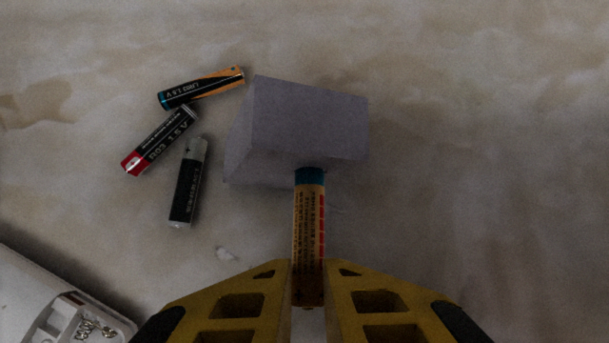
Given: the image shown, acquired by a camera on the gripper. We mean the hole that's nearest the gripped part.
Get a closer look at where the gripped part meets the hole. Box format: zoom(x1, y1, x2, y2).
zoom(220, 130, 390, 300)
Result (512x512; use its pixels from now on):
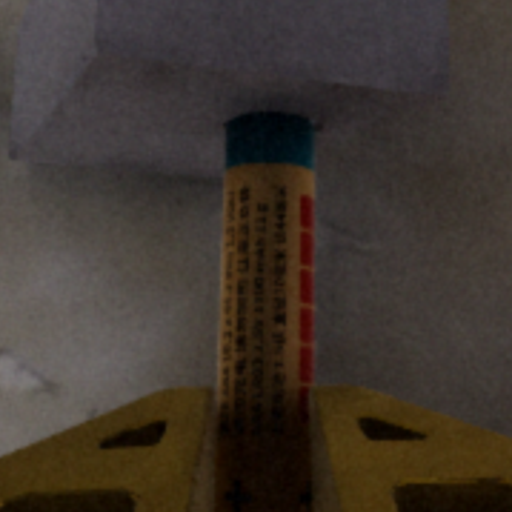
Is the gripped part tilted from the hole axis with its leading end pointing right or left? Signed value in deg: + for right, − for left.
0.0
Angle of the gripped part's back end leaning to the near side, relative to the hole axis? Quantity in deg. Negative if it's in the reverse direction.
5.3
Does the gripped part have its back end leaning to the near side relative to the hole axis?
yes
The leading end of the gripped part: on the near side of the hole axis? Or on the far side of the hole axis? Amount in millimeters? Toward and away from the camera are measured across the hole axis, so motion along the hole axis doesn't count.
near side, 6.8 mm
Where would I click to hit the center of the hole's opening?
(273, 126)
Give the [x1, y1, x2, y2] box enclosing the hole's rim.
[223, 115, 323, 136]
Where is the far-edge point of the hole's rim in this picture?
(273, 136)
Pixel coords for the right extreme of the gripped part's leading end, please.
(315, 121)
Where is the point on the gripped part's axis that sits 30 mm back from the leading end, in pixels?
(265, 398)
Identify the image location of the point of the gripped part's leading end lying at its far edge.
(270, 134)
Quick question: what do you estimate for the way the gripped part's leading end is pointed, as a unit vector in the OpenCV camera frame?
[0.02, -0.95, 0.30]
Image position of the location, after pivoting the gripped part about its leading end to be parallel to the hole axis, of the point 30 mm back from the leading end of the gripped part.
(266, 397)
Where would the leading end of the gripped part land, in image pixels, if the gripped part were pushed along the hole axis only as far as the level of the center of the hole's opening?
(270, 113)
